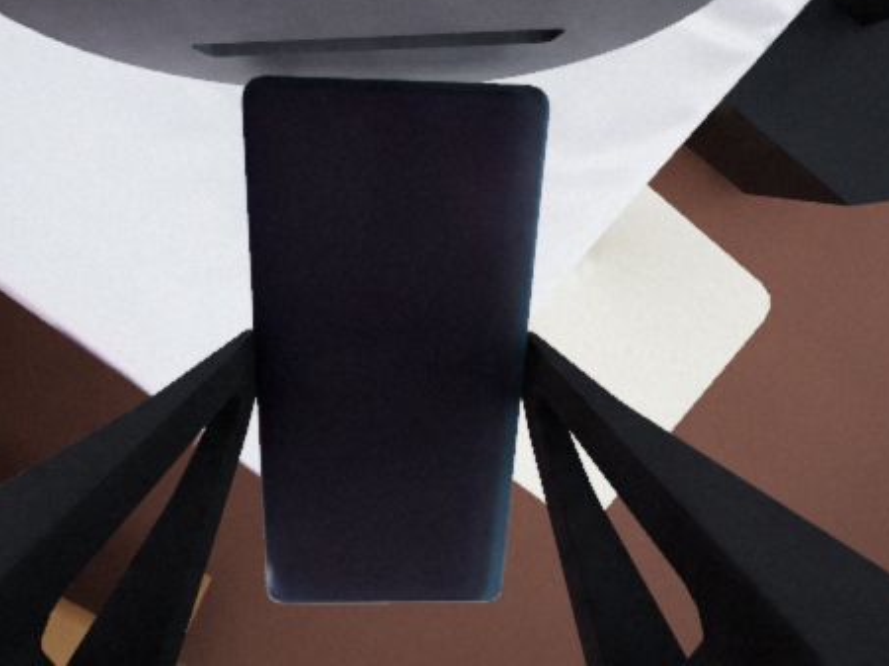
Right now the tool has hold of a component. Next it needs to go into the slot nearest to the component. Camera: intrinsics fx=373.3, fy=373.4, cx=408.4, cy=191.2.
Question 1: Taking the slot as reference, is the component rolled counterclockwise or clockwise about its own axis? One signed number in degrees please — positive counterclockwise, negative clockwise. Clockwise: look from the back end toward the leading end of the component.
-0.9
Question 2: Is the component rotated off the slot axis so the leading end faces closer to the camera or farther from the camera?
Closer
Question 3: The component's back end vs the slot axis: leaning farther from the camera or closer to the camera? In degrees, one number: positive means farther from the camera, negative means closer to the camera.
5.2
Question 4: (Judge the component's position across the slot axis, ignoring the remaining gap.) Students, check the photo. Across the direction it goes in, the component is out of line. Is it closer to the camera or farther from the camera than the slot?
Farther
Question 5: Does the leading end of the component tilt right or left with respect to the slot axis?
Right
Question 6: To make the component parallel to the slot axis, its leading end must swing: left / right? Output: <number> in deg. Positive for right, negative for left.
-4.1
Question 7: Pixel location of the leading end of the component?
(398, 80)
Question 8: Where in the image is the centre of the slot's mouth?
(379, 43)
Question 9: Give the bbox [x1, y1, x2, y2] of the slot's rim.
[191, 29, 564, 56]
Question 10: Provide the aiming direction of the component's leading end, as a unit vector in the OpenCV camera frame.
[0.03, -0.98, -0.19]
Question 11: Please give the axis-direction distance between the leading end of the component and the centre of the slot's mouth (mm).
5
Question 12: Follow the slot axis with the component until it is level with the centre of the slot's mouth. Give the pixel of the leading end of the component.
(397, 58)
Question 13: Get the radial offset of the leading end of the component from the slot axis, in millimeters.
13
